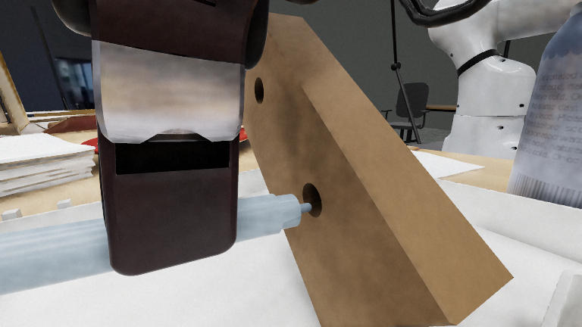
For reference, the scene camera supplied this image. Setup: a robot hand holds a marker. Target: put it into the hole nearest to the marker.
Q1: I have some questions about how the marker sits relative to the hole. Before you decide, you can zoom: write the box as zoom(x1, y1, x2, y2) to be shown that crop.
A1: zoom(240, 150, 350, 260)
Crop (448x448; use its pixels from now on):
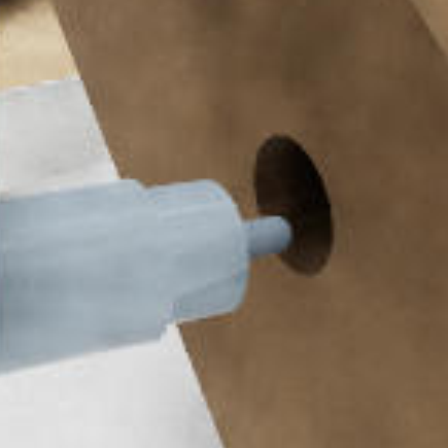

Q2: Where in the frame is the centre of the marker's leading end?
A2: [289, 232]

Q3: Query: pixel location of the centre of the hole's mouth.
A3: [290, 205]

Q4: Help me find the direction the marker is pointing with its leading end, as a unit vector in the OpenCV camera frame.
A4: [0.87, -0.06, 0.48]

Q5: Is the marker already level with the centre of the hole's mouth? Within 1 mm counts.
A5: Yes

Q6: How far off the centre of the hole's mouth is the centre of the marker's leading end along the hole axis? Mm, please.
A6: 0 mm

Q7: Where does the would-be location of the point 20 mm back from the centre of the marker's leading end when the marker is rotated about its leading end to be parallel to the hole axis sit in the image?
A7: [38, 303]

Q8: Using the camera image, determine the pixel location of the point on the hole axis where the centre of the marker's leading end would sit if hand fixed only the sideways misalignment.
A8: [287, 205]

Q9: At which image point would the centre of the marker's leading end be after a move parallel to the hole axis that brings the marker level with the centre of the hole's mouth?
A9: [292, 231]

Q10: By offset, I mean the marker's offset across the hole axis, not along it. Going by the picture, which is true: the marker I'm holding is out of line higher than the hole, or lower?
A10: lower

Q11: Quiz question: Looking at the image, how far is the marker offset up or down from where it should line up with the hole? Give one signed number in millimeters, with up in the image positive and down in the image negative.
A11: -2 mm

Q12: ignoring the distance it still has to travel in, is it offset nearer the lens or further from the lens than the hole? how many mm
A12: further from the lens, 1 mm

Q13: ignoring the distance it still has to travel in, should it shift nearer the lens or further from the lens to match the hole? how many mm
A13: nearer the lens, 1 mm

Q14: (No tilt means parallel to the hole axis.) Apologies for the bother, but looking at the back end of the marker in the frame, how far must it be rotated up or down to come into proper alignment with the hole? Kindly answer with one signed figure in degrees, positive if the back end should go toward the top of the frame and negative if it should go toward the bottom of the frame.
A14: -5°

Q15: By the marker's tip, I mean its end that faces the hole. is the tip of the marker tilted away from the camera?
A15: yes

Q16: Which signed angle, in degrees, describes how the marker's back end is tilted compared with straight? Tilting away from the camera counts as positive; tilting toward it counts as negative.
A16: -4°

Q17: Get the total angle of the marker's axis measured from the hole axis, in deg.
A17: 6 deg
